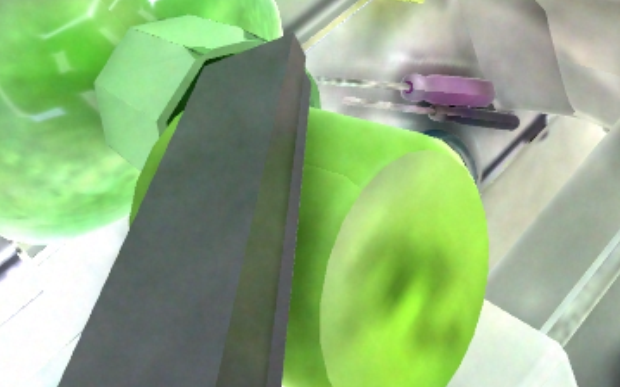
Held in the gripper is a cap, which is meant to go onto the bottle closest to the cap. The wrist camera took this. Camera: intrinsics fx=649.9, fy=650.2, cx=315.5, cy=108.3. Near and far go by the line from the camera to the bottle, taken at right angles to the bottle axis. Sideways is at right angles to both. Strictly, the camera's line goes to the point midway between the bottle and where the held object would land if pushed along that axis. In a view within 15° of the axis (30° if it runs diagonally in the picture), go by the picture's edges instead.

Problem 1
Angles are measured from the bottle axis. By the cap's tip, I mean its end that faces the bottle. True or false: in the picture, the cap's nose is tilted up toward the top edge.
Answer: False

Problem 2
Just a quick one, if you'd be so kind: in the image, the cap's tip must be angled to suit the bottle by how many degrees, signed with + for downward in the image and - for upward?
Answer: -12°

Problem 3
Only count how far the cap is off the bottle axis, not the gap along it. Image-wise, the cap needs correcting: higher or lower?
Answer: Higher

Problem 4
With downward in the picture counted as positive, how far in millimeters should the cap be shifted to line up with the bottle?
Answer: -10.8 mm

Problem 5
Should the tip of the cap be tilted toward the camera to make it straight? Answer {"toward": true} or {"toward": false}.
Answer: {"toward": false}

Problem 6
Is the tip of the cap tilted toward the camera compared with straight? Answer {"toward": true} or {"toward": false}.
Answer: {"toward": true}
